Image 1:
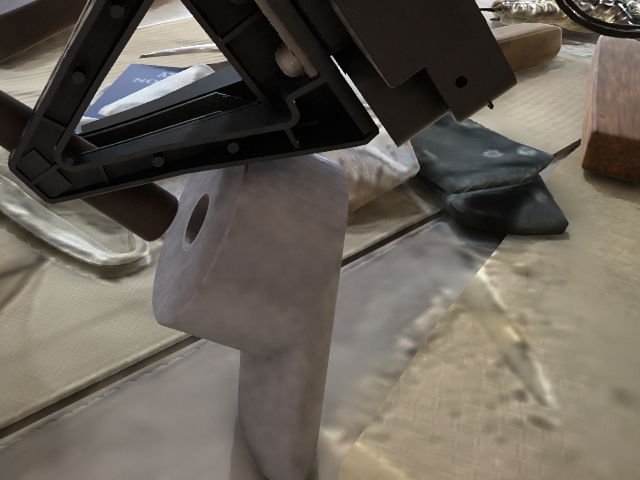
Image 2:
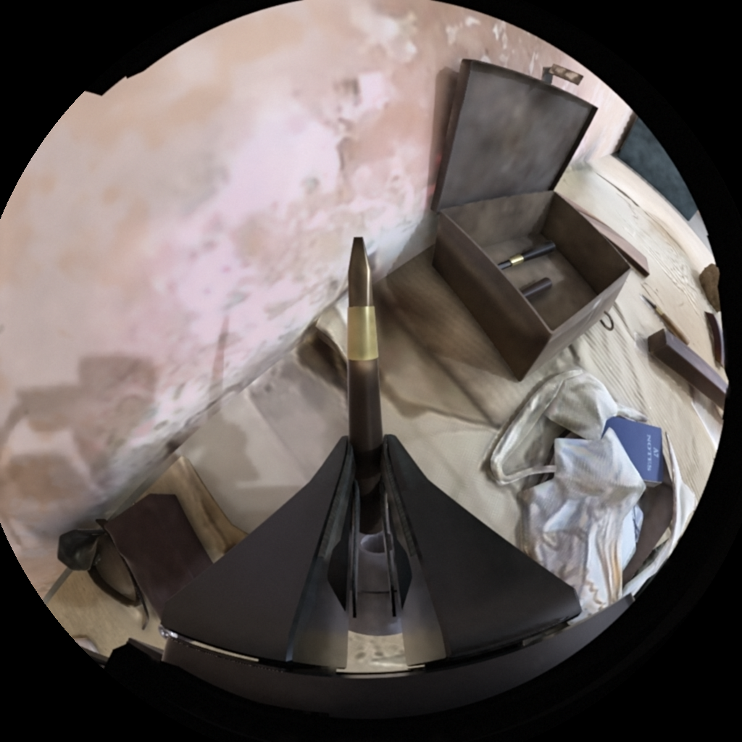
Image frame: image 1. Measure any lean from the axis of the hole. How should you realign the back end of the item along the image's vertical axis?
Tilt it down

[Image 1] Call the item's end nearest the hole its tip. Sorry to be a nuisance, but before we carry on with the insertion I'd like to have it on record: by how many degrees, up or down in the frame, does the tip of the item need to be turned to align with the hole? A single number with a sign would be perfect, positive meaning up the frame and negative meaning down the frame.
+11°

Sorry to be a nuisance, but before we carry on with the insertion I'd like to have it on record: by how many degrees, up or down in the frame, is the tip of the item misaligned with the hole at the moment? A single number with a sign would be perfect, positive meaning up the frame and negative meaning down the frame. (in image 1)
-11°

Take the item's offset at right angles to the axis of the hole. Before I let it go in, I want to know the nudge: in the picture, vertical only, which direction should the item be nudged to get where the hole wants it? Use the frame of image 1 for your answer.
Up

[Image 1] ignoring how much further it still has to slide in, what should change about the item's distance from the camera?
make it farther

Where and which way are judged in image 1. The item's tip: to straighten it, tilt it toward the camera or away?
Toward, by 6°.

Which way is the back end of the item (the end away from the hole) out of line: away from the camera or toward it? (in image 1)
Toward it
